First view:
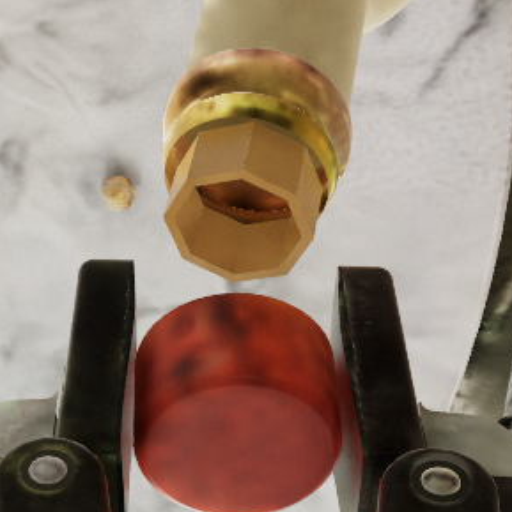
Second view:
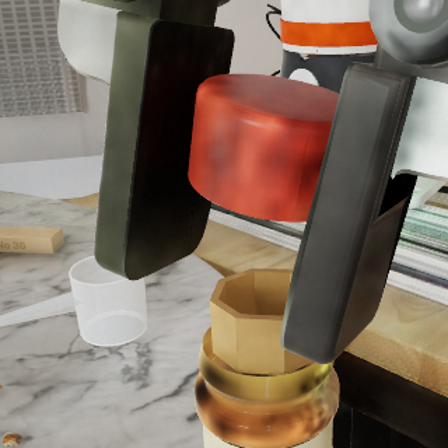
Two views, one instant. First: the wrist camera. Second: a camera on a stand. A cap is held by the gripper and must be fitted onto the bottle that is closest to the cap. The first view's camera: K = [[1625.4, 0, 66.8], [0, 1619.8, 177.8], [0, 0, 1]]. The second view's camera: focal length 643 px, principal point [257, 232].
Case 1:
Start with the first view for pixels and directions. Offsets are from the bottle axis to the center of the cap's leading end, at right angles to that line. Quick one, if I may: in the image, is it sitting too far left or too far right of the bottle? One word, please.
right

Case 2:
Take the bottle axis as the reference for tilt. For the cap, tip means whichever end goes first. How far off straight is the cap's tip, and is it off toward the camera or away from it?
3°, away from the camera

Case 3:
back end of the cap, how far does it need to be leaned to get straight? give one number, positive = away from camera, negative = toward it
+3°

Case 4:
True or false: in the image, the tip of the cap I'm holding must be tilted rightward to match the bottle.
True

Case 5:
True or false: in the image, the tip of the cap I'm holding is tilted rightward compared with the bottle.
False

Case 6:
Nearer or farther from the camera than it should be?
farther
